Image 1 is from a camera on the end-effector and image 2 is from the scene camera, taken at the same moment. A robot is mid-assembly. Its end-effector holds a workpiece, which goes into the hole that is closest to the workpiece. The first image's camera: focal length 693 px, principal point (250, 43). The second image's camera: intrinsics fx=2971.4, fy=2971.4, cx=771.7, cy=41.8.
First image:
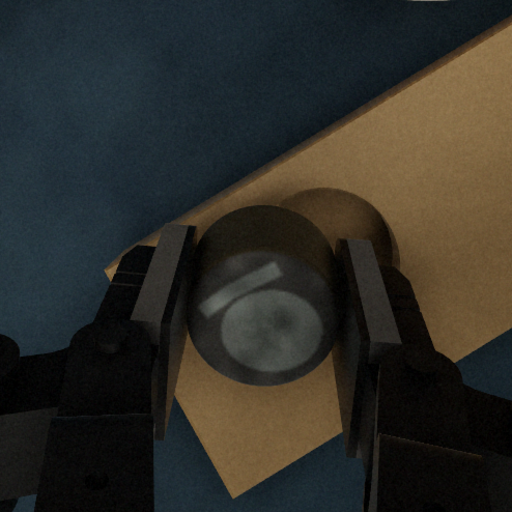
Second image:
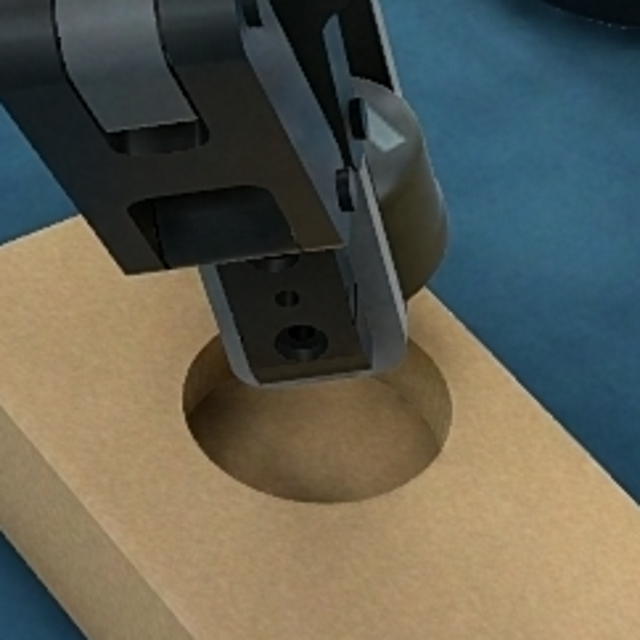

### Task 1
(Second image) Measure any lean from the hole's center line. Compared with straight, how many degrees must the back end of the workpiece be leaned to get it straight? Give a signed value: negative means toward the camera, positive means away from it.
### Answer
+3°
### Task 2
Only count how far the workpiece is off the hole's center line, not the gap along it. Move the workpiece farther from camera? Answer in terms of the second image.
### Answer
No
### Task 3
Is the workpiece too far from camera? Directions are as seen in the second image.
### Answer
Yes
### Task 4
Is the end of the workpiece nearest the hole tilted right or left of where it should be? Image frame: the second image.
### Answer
right
